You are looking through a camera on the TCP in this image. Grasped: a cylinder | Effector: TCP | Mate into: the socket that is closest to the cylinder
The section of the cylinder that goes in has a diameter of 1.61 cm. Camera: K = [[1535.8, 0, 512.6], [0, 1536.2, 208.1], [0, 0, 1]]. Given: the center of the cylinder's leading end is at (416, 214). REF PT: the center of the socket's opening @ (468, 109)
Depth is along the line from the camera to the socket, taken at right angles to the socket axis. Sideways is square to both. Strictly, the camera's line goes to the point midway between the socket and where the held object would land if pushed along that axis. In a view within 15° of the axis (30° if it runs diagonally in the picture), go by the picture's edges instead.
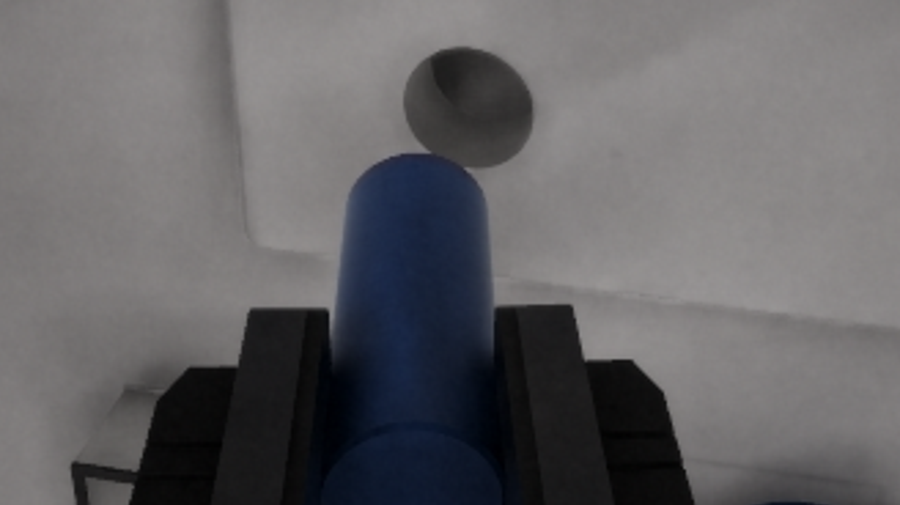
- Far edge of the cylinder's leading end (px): (388, 271)
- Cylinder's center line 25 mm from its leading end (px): (417, 335)
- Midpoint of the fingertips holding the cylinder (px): (412, 438)
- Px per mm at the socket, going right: 7.9
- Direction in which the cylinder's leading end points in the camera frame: [-0.06, -0.47, 0.88]
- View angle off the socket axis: 29 degrees
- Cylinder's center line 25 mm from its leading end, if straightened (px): (351, 338)
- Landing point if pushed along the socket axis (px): (471, 111)
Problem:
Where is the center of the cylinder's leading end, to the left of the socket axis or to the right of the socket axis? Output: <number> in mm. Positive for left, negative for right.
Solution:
-0.4
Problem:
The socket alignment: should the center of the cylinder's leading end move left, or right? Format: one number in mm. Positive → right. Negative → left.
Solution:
-0.4
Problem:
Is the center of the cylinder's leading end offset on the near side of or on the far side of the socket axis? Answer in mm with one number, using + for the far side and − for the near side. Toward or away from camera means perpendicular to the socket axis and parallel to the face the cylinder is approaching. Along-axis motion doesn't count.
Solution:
0.0
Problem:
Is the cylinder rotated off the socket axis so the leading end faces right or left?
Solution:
Left
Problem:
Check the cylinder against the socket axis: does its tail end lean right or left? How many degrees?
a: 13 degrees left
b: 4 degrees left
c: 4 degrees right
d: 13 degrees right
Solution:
d
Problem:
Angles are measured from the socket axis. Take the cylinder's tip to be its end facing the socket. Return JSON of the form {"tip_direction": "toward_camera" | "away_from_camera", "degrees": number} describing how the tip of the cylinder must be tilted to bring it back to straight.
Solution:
{"tip_direction": "toward_camera", "degrees": 8}
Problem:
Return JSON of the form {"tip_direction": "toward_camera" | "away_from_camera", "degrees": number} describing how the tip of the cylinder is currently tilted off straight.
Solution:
{"tip_direction": "away_from_camera", "degrees": 8}
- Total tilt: 15 degrees
